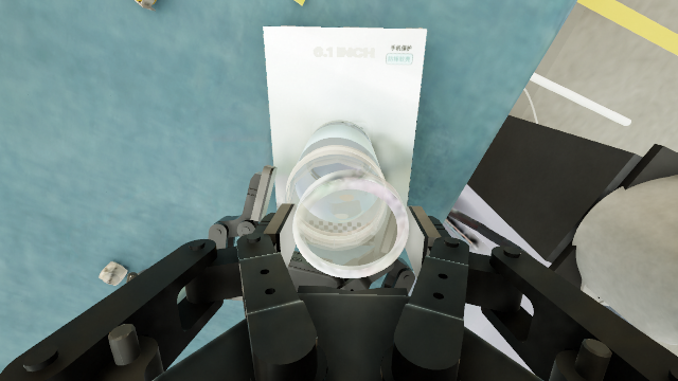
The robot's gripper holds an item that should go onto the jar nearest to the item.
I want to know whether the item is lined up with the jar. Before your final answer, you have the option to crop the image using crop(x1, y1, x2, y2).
crop(220, 100, 450, 330)
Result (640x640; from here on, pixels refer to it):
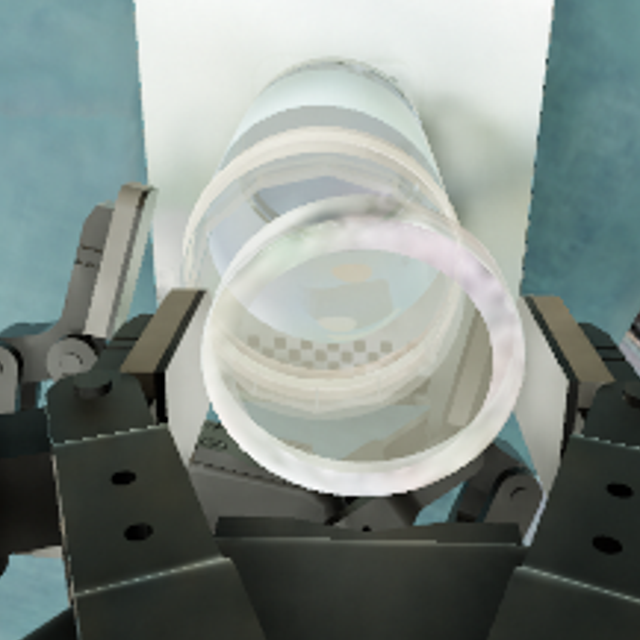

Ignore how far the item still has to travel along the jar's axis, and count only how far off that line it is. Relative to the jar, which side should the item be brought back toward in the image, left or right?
Left

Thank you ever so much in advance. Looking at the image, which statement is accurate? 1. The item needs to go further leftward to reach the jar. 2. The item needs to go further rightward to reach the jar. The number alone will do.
1

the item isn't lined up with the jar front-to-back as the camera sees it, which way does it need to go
forward, toward the camera
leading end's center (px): (362, 338)
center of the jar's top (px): (320, 295)
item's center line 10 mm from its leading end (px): (363, 366)
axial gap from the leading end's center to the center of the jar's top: 1.5 mm
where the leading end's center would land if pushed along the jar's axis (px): (362, 334)
